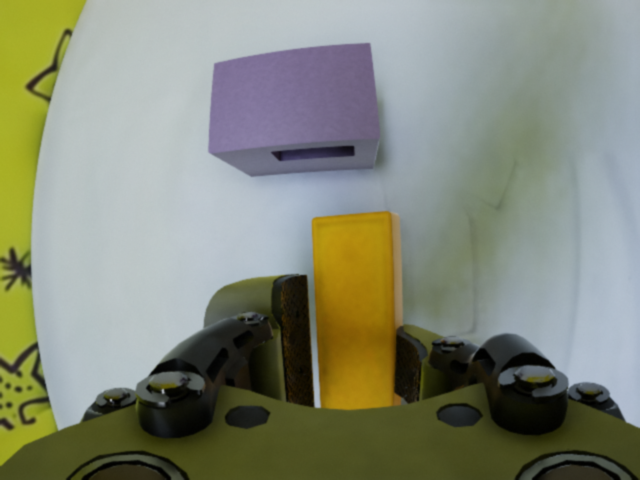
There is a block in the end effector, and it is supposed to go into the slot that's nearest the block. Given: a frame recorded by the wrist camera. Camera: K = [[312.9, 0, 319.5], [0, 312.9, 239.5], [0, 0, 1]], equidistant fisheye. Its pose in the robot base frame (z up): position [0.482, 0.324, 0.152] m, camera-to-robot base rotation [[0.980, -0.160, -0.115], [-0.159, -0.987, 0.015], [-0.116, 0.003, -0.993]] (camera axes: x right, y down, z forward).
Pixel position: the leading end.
(355, 215)
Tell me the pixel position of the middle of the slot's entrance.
(314, 153)
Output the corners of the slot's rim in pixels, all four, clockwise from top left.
(270, 151), (354, 145), (354, 156), (279, 161)
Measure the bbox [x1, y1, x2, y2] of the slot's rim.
[270, 145, 354, 161]
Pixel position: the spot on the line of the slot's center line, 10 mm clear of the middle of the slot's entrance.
(315, 178)
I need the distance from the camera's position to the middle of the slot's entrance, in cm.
12.4 cm
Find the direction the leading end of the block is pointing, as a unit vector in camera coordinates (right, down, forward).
[-0.04, -1.00, 0.01]
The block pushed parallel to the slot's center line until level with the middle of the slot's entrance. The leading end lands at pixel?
(351, 144)
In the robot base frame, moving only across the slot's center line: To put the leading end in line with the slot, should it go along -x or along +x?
-x
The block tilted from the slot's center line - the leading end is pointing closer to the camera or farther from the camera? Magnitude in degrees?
1° farther
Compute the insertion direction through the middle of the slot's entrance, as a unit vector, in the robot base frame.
[0.12, 0.99, 0.00]
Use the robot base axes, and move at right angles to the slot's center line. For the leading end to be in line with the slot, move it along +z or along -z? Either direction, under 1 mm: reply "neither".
-z
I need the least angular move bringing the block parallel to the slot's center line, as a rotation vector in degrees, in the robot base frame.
[0, 0, 0]
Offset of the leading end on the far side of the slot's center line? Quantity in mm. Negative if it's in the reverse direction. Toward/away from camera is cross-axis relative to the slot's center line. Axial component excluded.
-10
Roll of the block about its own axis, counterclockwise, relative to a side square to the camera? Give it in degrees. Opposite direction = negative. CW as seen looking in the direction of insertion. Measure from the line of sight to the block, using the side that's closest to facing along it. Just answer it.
+22
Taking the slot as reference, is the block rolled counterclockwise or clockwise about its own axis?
counterclockwise
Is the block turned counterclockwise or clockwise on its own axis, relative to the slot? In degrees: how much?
22° counterclockwise
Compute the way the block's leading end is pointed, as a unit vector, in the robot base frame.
[0.11, 0.99, -0.01]
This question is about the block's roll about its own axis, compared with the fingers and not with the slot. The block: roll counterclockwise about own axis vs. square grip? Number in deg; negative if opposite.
+23
